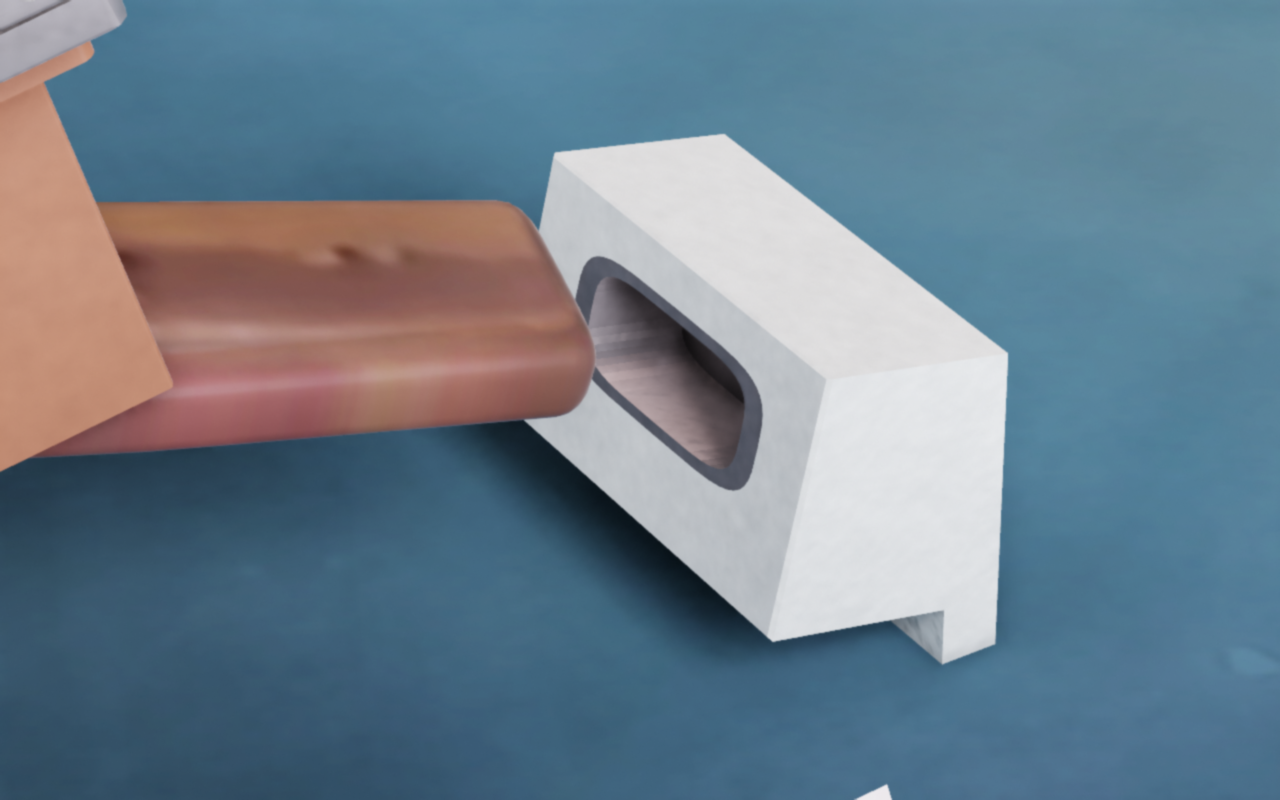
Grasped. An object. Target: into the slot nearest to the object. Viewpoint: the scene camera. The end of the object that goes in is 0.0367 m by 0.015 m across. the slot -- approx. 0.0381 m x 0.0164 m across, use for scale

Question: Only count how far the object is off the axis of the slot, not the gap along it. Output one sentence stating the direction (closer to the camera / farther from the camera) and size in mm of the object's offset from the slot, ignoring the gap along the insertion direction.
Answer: The object is 15.1 mm closer to the camera.
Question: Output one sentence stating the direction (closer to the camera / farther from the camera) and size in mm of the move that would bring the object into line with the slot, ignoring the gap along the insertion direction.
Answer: Move it 15.1 mm farther from the camera.
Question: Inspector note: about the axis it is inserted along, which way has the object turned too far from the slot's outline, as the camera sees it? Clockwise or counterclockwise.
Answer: clockwise
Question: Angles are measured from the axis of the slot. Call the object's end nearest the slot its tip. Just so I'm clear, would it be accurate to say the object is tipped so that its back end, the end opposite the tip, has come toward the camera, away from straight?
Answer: No
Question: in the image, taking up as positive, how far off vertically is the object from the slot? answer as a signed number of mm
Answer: +11.0 mm
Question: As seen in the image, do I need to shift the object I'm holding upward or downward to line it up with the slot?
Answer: downward
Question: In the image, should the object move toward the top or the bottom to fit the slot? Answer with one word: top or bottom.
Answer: bottom
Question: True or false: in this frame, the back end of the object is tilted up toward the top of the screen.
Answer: True
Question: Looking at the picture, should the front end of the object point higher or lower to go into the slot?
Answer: higher
